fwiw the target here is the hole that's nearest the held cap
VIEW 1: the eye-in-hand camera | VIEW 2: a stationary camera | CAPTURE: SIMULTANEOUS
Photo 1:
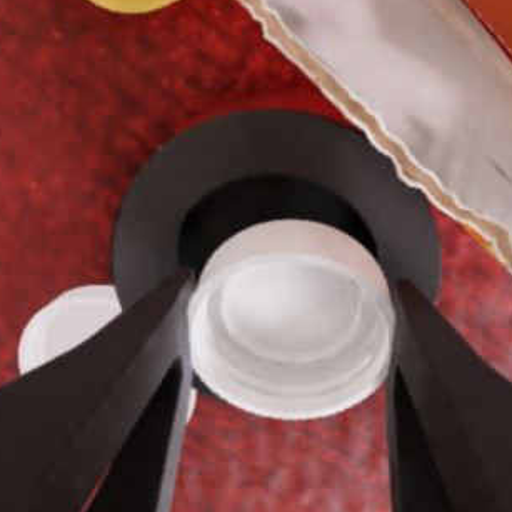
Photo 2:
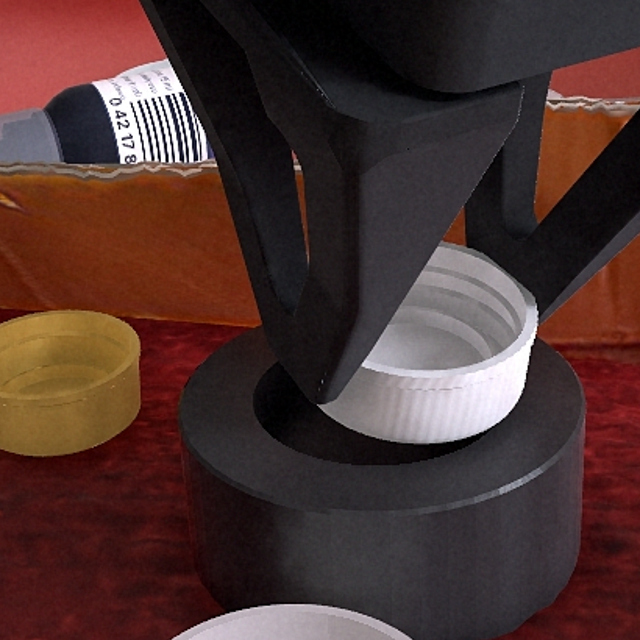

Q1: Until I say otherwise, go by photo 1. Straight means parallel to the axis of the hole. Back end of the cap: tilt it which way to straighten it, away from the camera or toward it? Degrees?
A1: Toward the camera, 9°
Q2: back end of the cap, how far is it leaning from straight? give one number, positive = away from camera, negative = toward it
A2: +9°
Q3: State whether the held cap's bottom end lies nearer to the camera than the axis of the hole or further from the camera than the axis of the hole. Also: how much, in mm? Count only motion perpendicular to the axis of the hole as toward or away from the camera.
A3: Further, 3 mm
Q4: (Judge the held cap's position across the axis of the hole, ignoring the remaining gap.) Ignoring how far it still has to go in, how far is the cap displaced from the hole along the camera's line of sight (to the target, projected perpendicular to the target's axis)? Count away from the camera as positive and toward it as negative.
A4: +3 mm
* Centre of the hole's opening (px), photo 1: [273, 275]
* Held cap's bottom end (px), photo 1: [293, 297]
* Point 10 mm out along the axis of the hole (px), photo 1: [269, 298]
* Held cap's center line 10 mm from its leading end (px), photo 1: [291, 330]
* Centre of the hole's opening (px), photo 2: [379, 394]
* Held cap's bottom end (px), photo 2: [410, 377]
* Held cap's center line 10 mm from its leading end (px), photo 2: [415, 323]
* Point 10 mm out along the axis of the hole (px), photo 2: [377, 336]
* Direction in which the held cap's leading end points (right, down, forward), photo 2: [-0.03, 0.81, 0.58]
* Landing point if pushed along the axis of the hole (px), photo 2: [411, 394]
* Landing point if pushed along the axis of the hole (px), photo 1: [294, 290]
